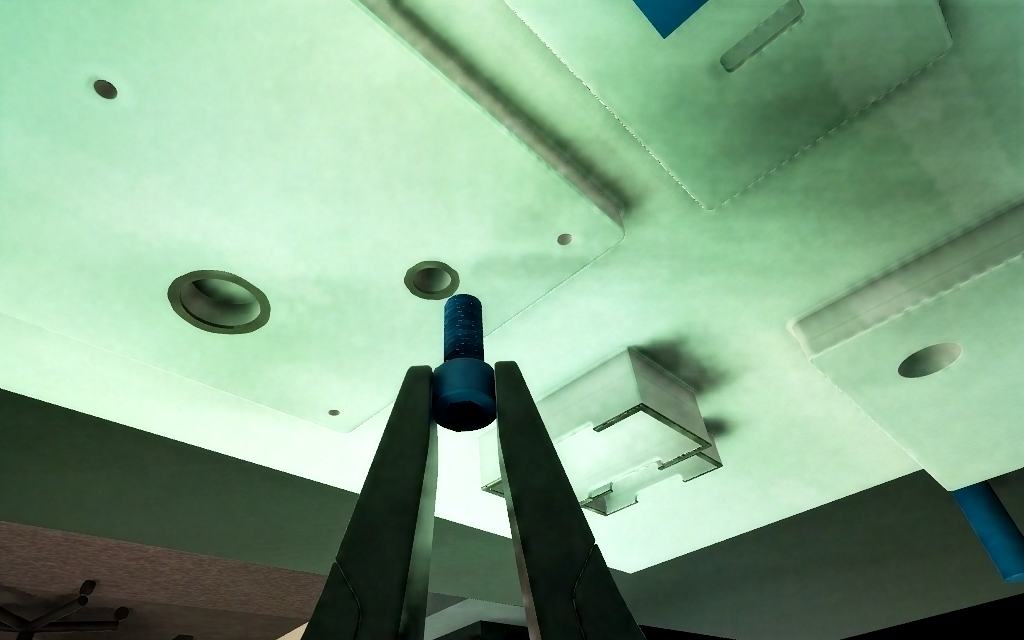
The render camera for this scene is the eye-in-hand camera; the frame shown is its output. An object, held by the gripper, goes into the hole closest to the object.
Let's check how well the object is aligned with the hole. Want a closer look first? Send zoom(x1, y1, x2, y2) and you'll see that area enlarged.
zoom(280, 190, 550, 460)
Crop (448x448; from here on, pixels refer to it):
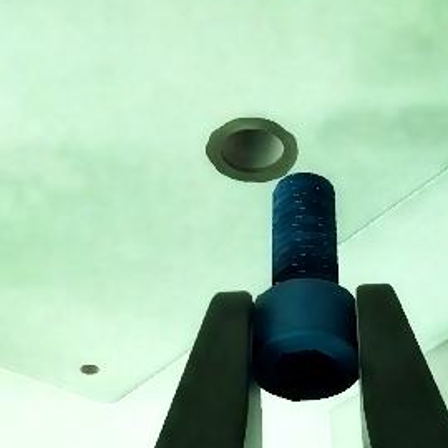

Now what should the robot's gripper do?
Tilt the object's back end 4.7° away from the viewer, pivoting on its leading end. Move the object 6.7 mm to the left and 5.4 mm away from the viewer. Then guide it straight in.

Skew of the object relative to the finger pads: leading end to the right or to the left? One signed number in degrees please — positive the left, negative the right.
0.0
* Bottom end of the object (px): (303, 192)
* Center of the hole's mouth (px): (252, 151)
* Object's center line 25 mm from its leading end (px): (306, 348)
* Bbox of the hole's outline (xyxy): [220, 128, 284, 173]
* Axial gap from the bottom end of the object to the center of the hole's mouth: 12.7 mm
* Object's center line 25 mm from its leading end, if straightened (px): (311, 359)
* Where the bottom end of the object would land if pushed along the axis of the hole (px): (300, 123)
